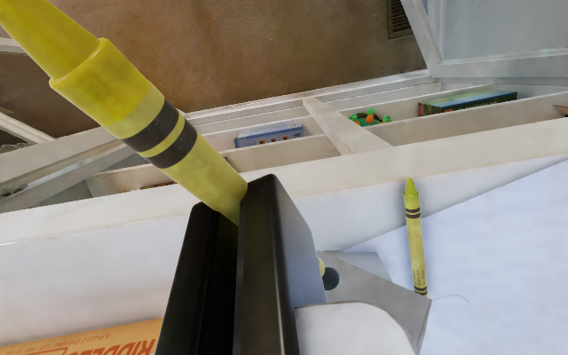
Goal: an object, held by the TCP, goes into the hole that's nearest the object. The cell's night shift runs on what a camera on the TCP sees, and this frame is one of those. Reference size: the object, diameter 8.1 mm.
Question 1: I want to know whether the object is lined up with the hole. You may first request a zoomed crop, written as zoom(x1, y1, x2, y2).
zoom(270, 230, 370, 330)
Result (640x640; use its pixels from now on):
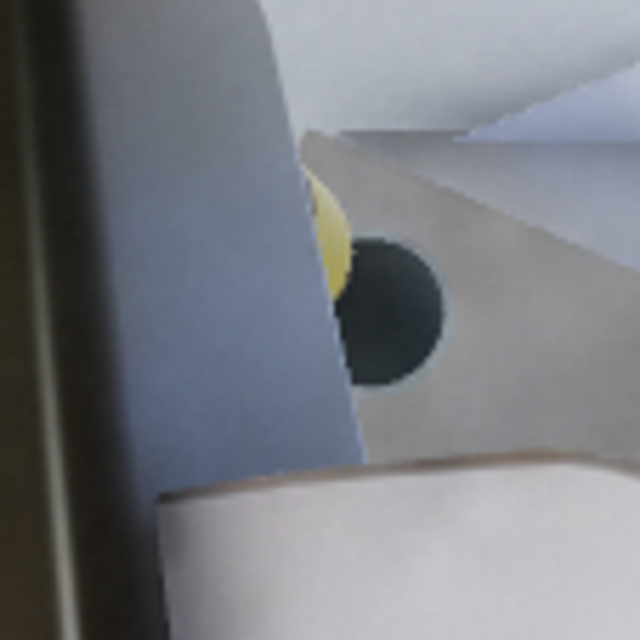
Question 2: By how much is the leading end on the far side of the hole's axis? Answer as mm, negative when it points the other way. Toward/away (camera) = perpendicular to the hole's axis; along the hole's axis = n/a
-3.0
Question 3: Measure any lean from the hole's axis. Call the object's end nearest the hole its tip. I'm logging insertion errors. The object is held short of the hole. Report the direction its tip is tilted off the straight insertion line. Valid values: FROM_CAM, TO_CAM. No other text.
FROM_CAM
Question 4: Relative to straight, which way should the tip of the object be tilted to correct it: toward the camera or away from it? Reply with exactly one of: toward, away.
toward
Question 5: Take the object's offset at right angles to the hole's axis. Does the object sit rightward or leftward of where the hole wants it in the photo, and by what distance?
Leftward, 3.3 mm
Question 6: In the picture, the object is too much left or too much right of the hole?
Too much left
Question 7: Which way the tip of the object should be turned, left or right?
It should be turned to the left.
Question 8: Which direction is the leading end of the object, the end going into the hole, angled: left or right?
right
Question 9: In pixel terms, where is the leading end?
[281, 253]
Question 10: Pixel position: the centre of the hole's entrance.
[367, 311]
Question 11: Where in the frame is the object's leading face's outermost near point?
[311, 325]
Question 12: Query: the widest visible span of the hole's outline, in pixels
154 px
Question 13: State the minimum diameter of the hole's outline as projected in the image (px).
148 px
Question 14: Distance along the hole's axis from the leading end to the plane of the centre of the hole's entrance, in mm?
15.3 mm
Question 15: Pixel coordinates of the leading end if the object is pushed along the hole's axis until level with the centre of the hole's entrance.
[334, 377]
